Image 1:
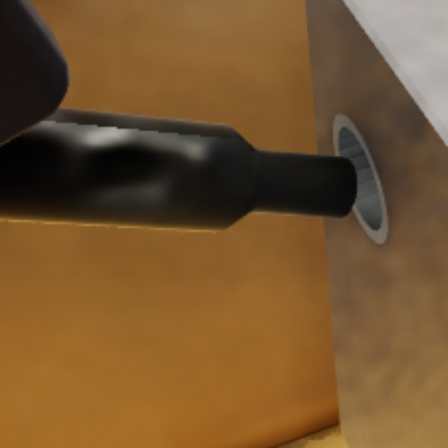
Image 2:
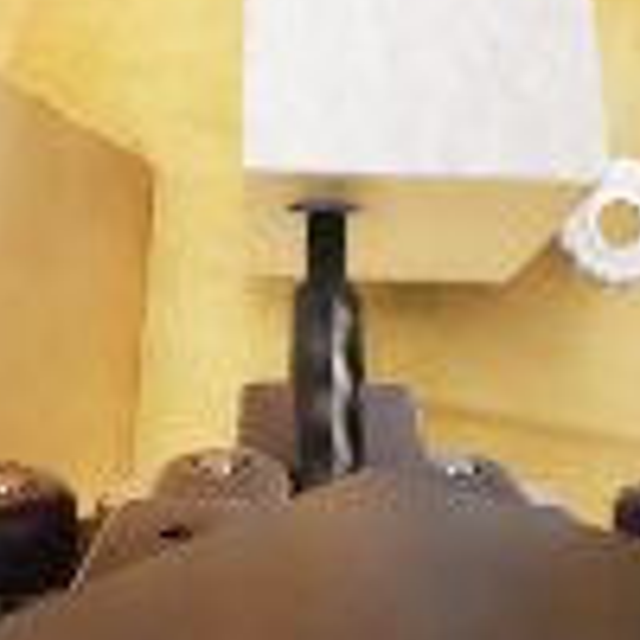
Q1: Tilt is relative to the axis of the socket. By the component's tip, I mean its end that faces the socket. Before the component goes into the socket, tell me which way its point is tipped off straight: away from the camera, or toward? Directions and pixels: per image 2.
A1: Away
